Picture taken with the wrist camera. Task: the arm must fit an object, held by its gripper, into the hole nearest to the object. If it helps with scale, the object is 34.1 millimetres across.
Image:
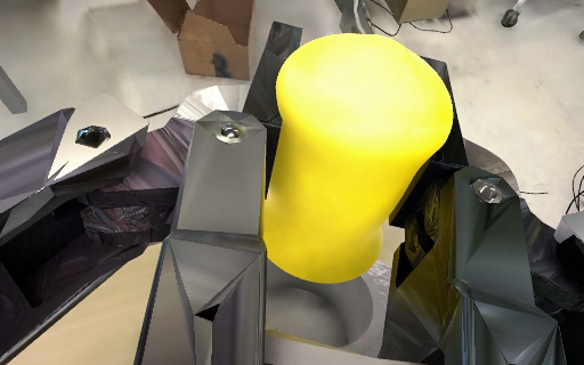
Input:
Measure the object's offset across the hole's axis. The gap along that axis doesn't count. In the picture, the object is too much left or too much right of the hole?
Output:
Too much left
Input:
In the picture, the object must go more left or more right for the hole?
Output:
More right
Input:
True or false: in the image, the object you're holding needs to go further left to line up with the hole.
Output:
False
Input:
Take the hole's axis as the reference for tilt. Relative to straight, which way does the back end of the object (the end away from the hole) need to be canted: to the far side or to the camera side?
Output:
Far side
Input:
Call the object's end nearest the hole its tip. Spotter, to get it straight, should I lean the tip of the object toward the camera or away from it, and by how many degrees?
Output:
Toward the camera, 10°
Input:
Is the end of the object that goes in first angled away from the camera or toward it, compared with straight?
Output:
away
